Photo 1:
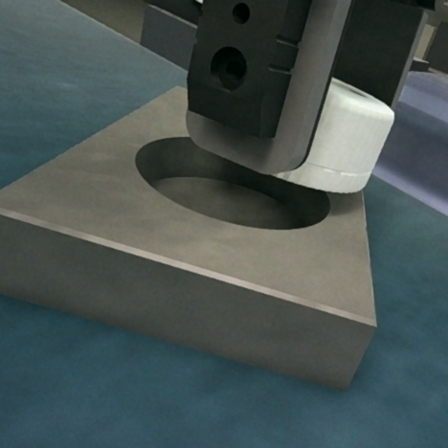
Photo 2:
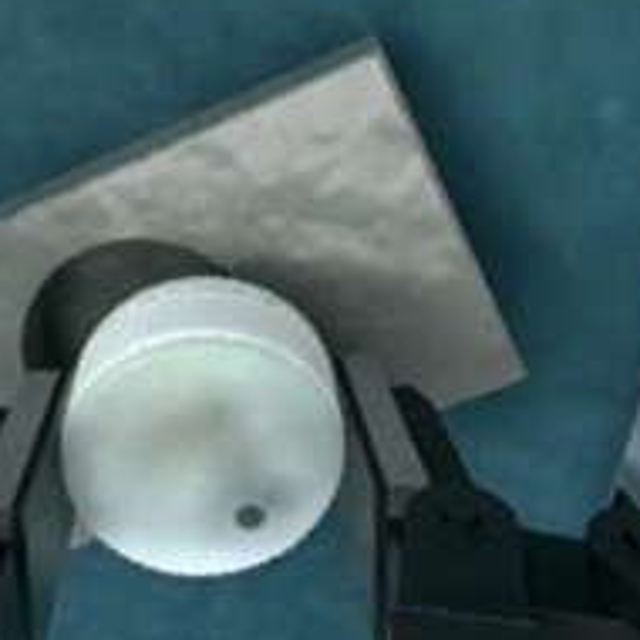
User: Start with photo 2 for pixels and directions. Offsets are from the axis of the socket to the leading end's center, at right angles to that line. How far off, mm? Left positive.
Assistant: -10.8 mm
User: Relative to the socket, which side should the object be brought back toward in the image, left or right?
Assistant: Left
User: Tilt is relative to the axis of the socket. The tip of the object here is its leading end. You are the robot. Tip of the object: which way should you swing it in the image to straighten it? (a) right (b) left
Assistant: a
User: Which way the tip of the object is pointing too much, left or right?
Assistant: It points too much to the left.
